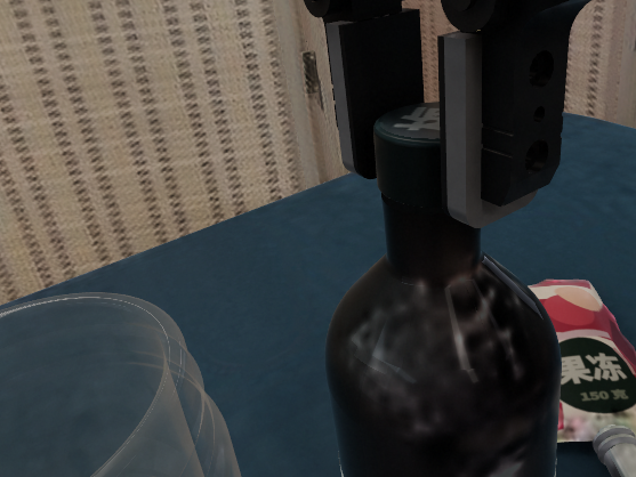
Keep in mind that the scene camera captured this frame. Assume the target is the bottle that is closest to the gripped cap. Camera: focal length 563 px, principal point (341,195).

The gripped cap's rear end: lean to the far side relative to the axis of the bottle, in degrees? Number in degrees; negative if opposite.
1

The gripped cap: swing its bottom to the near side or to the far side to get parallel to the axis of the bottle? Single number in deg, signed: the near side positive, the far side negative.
-1

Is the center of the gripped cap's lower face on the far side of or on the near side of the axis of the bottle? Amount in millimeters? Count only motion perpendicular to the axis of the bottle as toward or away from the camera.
4.7 mm to the near side

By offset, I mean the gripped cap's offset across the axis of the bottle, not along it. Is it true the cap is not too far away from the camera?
Yes

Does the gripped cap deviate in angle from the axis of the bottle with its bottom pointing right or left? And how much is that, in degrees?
1° left

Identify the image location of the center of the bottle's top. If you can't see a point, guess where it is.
(430,191)

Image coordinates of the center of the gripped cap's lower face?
(441,180)

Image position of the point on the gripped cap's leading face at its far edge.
(439,157)

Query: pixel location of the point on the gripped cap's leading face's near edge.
(443,208)

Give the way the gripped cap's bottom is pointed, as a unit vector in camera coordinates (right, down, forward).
[0.09, 0.90, 0.42]

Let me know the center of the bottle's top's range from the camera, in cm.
14.0 cm

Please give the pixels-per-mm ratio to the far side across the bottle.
1.8

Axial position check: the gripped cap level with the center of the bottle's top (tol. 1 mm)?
no

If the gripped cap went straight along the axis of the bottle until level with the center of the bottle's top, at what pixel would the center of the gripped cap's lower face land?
(441,199)
